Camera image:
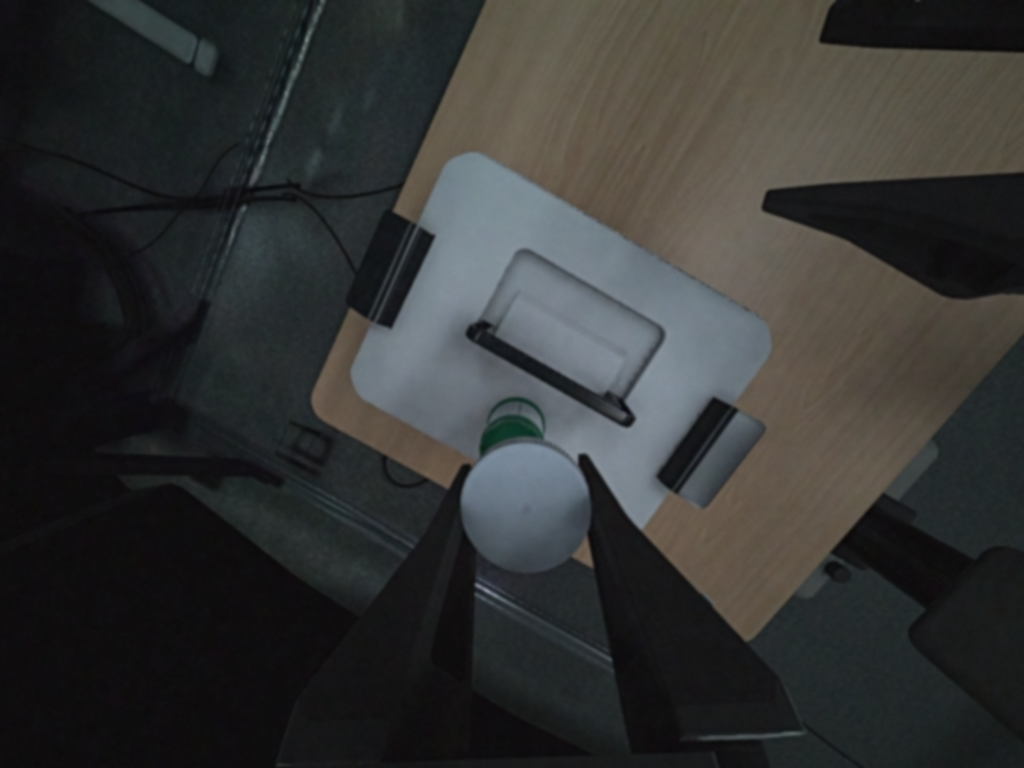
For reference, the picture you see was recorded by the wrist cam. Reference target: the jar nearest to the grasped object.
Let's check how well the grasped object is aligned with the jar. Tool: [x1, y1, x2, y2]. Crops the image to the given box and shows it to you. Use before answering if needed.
[390, 310, 710, 630]
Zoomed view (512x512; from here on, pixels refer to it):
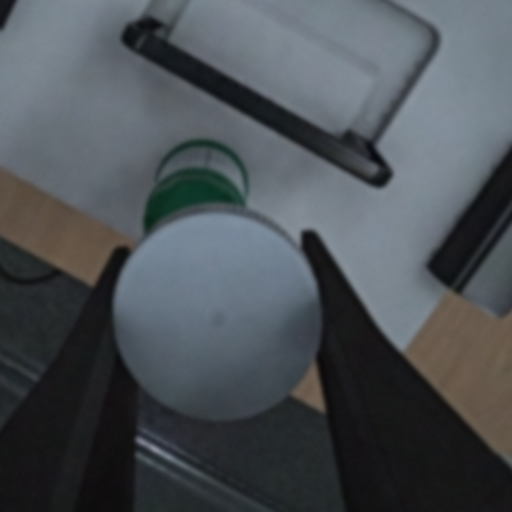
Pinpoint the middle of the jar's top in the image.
x=194, y=229
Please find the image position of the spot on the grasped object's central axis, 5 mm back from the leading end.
x=216, y=309
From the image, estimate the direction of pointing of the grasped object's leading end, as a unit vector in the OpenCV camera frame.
[0.08, -0.01, 1.00]
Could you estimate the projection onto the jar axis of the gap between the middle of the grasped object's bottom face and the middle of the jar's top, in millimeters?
67.0 mm
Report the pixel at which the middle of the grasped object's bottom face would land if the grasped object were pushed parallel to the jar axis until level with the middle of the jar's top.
x=222, y=196
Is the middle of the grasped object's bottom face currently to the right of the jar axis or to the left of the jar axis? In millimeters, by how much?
Right, 8.0 mm
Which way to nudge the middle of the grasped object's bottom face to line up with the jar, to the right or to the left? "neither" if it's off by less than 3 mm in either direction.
Left
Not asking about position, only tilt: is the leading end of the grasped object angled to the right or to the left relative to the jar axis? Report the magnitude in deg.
Right, 2 degrees
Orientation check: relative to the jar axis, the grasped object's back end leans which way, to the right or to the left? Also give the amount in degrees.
Left, 2 degrees
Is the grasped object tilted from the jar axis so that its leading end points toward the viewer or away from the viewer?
Away
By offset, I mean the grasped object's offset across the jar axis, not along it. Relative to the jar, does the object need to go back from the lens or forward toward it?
Back from the lens, 12.8 mm.
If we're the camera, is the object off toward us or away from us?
toward us
